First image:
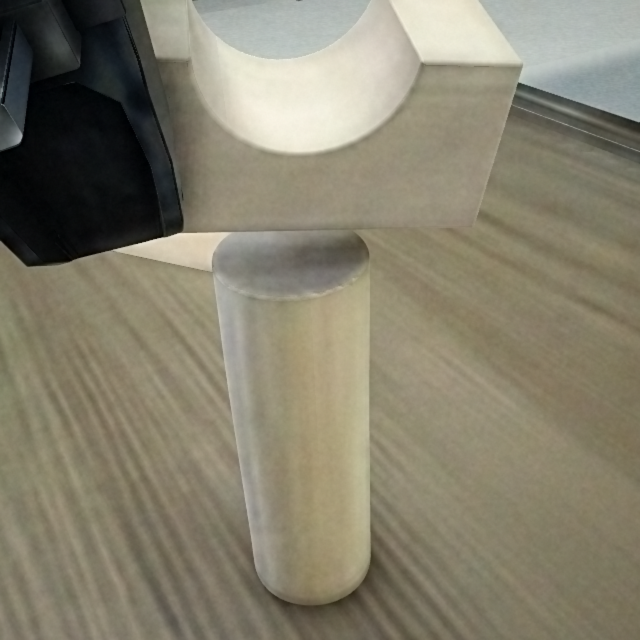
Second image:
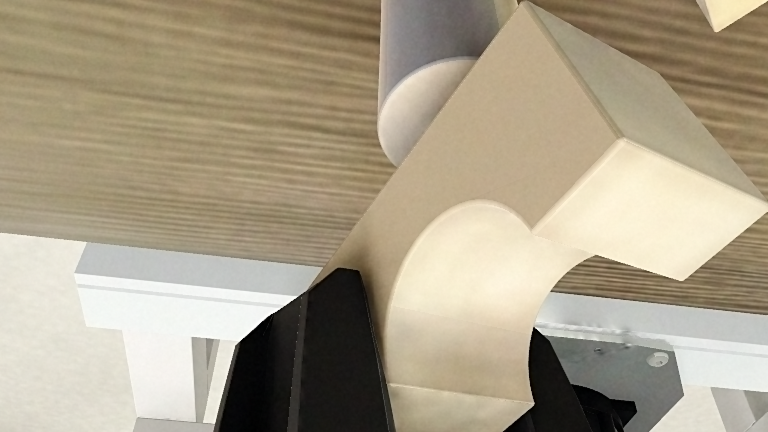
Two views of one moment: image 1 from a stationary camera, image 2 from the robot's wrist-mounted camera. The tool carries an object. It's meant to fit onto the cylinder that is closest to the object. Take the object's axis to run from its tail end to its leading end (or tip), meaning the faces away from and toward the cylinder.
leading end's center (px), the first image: (282, 178)
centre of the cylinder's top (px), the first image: (289, 251)
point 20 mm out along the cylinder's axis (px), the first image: (281, 149)
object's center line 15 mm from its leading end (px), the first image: (288, 100)
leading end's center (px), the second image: (469, 190)
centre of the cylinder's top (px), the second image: (461, 130)
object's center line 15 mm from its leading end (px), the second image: (499, 257)
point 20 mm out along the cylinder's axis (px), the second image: (469, 209)
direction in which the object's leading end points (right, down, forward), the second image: [-0.22, -0.70, 0.68]
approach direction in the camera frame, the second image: [0.01, -0.71, 0.70]
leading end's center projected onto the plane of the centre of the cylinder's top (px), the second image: (462, 133)
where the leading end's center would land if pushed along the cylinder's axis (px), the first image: (288, 252)
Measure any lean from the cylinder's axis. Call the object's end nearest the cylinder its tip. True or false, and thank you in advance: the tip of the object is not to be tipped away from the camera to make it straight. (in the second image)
False
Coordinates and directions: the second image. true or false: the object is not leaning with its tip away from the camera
true
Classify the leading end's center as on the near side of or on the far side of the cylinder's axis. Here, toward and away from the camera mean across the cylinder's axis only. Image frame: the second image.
far side
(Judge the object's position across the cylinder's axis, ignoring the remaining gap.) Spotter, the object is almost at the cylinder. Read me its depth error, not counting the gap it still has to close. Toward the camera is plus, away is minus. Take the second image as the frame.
-0.6 mm
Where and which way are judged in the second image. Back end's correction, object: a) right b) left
b
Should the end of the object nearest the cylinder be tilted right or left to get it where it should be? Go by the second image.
right
